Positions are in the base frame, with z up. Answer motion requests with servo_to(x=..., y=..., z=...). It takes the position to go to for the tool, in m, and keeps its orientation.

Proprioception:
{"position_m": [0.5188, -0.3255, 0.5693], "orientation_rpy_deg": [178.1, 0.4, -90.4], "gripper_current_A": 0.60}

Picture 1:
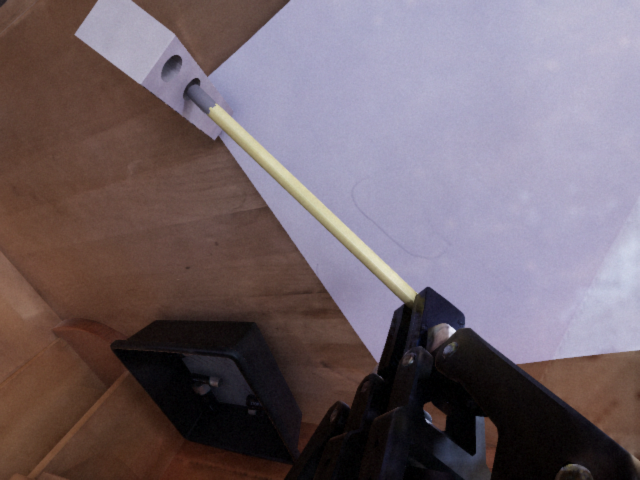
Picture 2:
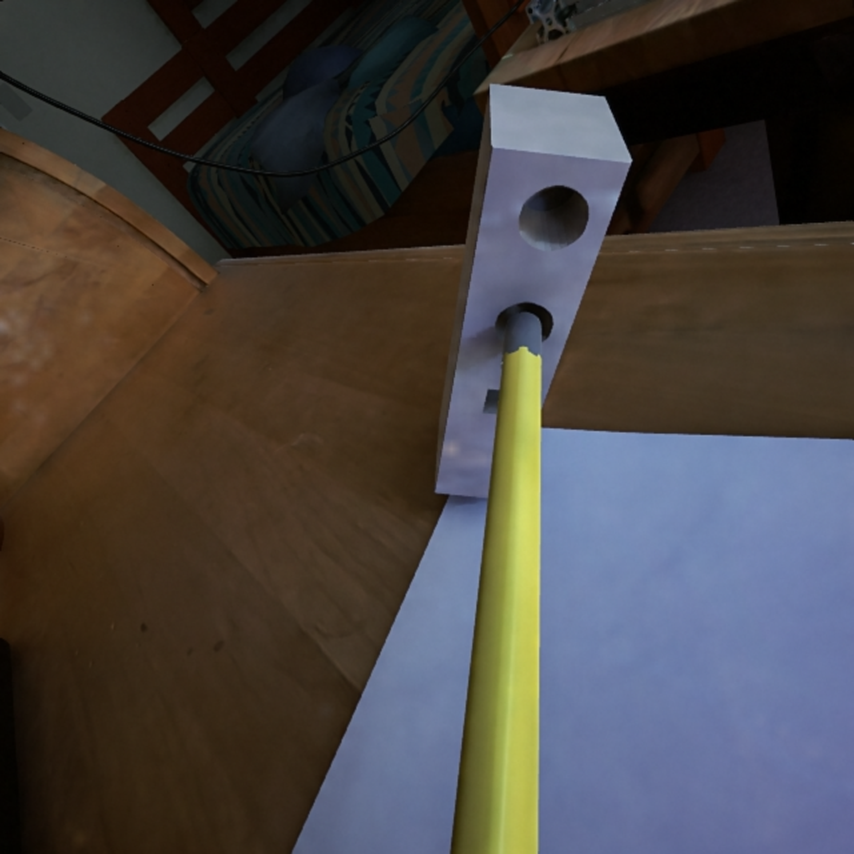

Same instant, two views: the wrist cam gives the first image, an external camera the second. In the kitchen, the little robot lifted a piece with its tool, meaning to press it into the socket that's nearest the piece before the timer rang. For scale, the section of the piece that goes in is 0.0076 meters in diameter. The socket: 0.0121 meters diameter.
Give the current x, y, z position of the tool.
[0.5188, -0.3255, 0.5693]
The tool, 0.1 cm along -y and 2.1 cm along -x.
servo_to(x=0.4978, y=-0.3265, z=0.5693)
